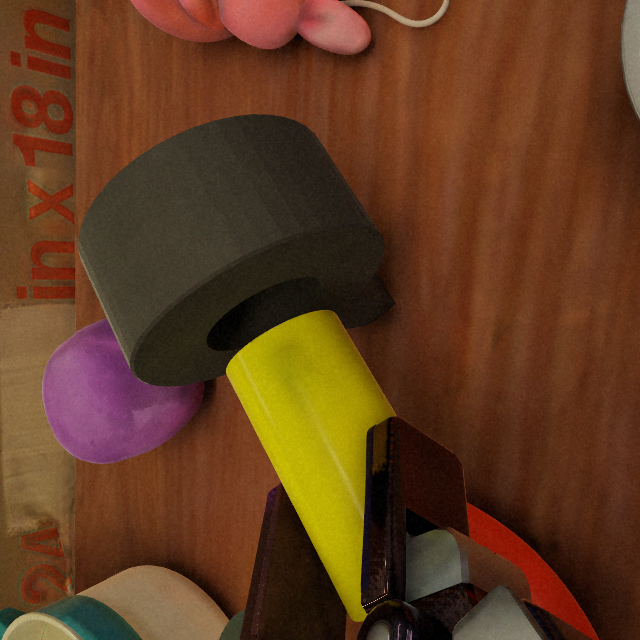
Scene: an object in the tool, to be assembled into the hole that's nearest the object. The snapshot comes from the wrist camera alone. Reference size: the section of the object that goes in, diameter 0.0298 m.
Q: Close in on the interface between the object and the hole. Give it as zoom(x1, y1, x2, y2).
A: zoom(90, 210, 440, 560)
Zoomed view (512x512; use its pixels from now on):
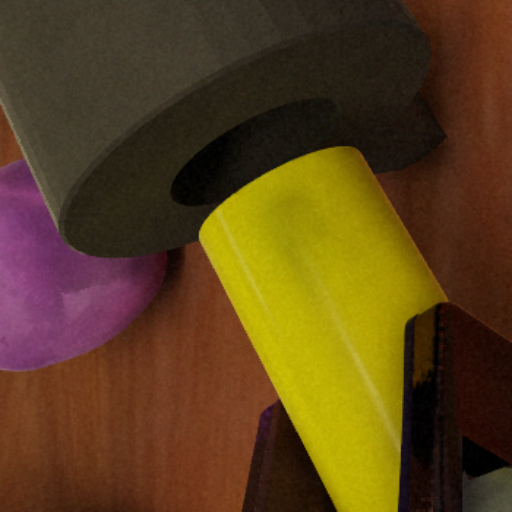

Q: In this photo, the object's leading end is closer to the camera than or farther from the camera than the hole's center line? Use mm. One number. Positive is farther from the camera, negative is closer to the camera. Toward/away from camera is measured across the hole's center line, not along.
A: 2

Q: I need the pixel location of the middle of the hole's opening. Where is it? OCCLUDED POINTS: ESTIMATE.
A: [258, 154]

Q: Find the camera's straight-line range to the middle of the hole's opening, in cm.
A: 13.4 cm

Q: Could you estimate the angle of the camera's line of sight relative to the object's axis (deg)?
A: 74 degrees

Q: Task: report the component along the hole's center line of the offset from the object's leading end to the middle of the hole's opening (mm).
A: 8 mm

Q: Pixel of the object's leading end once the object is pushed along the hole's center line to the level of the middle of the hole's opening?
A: [259, 157]

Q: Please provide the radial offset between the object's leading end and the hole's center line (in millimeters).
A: 2 mm

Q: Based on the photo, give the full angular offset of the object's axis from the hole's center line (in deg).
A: 0 degrees
